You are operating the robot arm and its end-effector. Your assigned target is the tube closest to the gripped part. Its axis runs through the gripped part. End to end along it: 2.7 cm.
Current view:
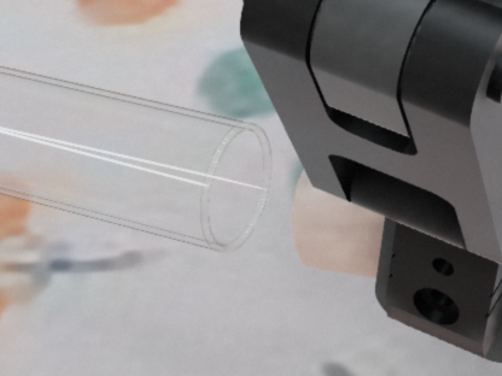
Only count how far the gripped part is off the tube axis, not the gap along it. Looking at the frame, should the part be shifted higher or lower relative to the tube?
Higher
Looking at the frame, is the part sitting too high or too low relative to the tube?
Too low
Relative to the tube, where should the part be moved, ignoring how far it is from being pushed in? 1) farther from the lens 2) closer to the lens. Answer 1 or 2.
2
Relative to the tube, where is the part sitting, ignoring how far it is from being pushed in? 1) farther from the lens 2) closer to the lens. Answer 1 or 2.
1
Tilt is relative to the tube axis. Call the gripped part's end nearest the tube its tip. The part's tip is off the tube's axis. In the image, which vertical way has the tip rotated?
Down
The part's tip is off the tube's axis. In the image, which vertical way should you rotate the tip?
Up
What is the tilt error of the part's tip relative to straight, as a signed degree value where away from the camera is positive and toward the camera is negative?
-3°
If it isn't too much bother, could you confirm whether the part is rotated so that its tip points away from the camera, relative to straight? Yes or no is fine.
No
